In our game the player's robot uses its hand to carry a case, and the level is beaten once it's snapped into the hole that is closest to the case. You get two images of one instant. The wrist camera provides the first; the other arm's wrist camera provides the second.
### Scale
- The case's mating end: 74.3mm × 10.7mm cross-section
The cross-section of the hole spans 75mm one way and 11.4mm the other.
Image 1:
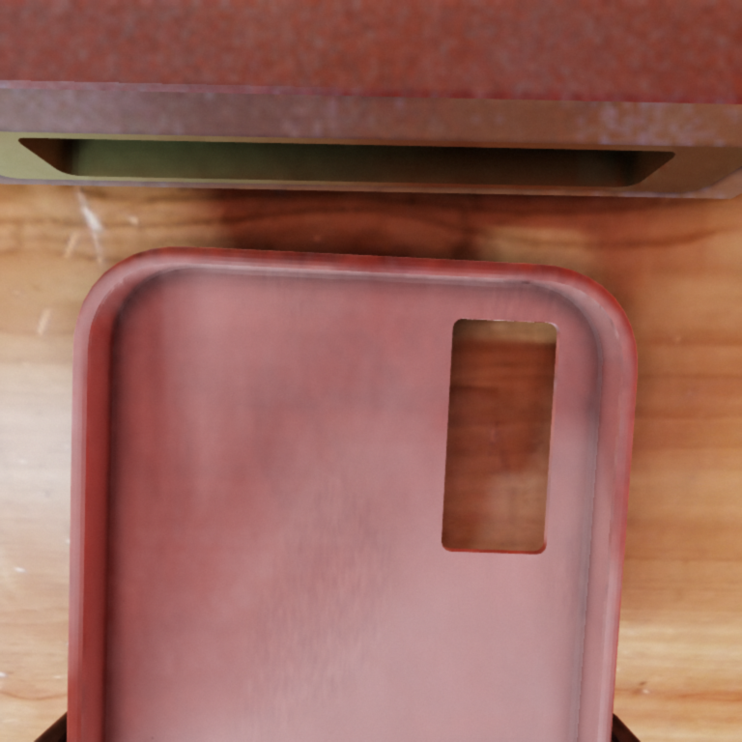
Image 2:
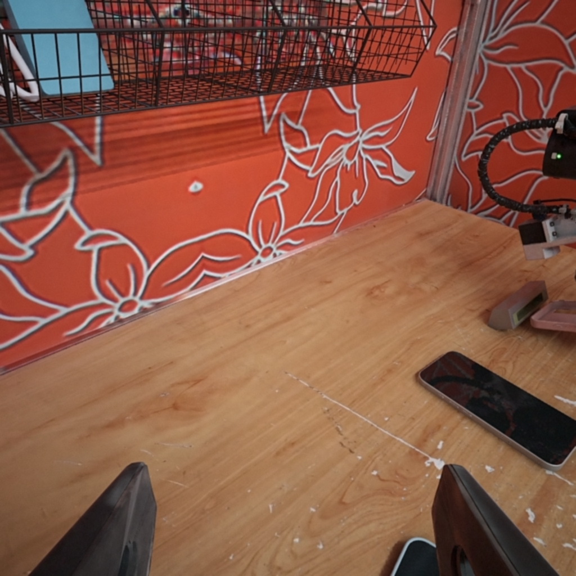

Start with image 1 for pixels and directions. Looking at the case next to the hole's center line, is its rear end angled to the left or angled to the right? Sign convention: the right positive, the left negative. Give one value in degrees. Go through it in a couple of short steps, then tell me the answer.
Leading end at [363, 259]
50 mm back along its center line: [348, 610]
If it were straight, that would be at [357, 625]
The difference has a component of 9.2 px to the left
At about 7.18 px/mm, that's 9.2 / 7.18 = 1.3 mm
Its rear end leans asin(1.3 / 50) = 1° that way, so its leading end points to the right
Answer: -1

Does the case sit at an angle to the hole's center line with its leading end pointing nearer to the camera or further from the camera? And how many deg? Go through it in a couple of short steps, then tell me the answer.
Leading end at [363, 259]
50 mm back along its center line: [348, 610]
If it were straight, that would be at [357, 625]
The difference has a component of 13.1 px further from the camera
At about 2.86 px/mm, that's 13.1 / 2.86 = 4.6 mm
Its rear end leans asin(4.6 / 50) = 5° that way, so its leading end points nearer to the camera
Answer: nearer, 5 degrees

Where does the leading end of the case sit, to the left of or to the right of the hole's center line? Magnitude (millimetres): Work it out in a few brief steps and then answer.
Leading end at [363, 259], hole at [349, 164]
Gap along the axis ≈ 9.3 mm
Pushed straight in, it lands at [364, 192]
Its miss has a component of 15.8 px to the right
Scale that way ≈ 7.67 px/mm
Offset = 15.8 / 7.67 = 2.1 mm
Answer: right, 2.1 mm

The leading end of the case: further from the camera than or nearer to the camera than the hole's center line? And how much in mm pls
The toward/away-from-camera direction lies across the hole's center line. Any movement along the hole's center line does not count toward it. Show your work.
Image 1: leading end at [363, 259], hole at [349, 164]
Image 2: leading end at [540, 312], hole at [530, 306]
Let g be the gap along the axis, d the offset away from image 1's camera, and s the offset to the right in image 1
s ≈ 2.1 mm
In image 1 it looks 12.2 mm out along the axis: 0.93 g + 0.37 d - 0.01 s = 12.2
In image 2 it looks 8.4 mm across the axis (down is positive): 0.94 d - 0.33 s = 8.4
Solving: g = 9.3 mm, d = 9.7 mm
Answer: further, 9.7 mm

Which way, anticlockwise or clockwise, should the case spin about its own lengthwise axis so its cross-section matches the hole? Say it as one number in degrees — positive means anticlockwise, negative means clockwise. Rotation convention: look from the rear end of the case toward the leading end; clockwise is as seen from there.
1
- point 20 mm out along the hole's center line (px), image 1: [346, 327]
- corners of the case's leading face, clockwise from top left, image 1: [128, 241], [594, 265], [565, 274], [156, 253]
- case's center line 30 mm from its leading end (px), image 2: [566, 314]
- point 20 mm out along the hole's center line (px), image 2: [547, 306]
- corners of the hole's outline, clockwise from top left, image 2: [516, 313], [541, 292], [543, 300], [518, 321]
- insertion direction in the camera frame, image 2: [-0.60, 0.05, 0.80]
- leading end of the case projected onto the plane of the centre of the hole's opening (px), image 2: [532, 312]
